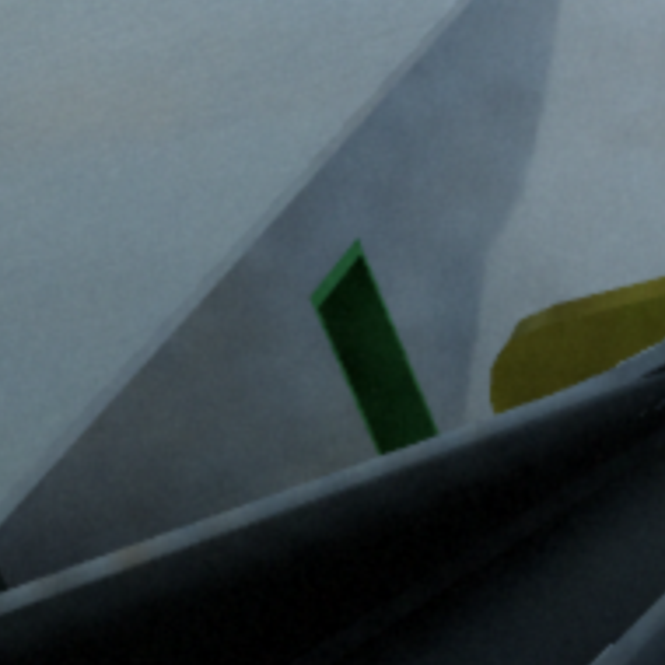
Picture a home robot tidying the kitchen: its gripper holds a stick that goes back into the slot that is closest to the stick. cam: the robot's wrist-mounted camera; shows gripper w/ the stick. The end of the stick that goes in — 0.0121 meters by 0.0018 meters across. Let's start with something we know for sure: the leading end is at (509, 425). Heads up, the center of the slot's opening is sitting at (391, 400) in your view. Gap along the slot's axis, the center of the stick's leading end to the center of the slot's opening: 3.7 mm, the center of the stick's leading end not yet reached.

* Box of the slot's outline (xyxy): [317, 253, 456, 544]
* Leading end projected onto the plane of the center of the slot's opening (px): (444, 431)
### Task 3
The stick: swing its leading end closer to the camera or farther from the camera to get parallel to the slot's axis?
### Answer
Closer
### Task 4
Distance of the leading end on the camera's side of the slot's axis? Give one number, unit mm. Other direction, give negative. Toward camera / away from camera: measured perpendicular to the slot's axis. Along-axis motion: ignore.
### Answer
-5
